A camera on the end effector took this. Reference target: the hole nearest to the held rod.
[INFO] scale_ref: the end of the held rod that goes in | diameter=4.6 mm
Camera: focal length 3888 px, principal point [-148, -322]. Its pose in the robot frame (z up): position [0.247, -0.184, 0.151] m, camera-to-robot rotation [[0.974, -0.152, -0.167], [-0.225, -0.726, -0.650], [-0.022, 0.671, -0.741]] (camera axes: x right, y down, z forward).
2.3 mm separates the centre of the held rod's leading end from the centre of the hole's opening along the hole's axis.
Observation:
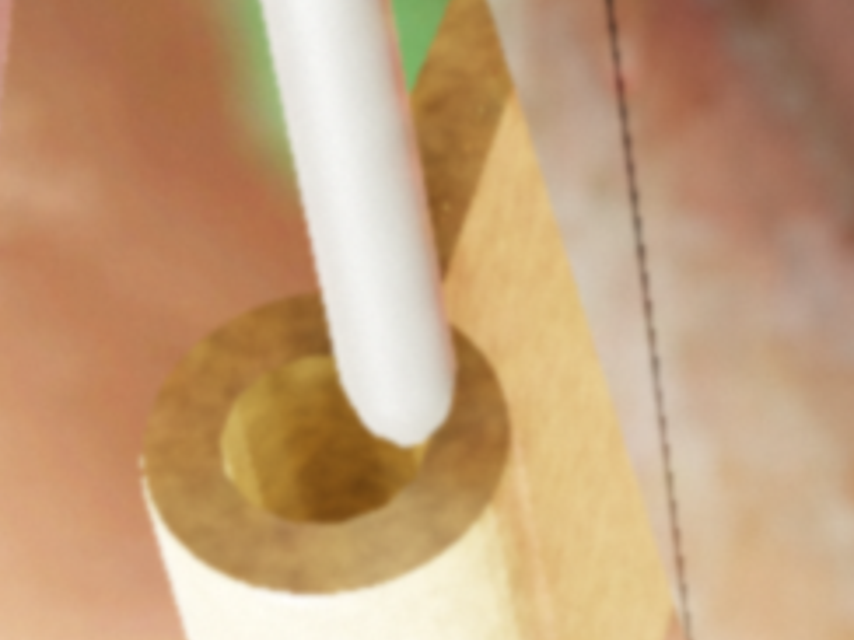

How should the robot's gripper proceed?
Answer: Shift the held rod 3 mm left and 2 mm away from the camera. Then slide it straight in.
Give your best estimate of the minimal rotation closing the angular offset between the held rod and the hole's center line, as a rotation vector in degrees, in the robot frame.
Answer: [1, 0, 1]
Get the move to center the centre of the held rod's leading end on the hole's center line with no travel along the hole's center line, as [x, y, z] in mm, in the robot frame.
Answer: [-3.6, 0.0, -1.8]
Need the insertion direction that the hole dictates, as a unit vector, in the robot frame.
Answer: [0.00, -1.00, 0.00]
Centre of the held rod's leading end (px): [409, 429]
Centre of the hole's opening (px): [324, 438]
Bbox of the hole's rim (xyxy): [221, 356, 429, 523]
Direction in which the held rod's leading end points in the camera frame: [0.21, 0.74, 0.64]
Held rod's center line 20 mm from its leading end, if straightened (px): [336, 96]
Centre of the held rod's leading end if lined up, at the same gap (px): [316, 404]
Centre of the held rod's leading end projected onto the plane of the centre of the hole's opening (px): [417, 463]
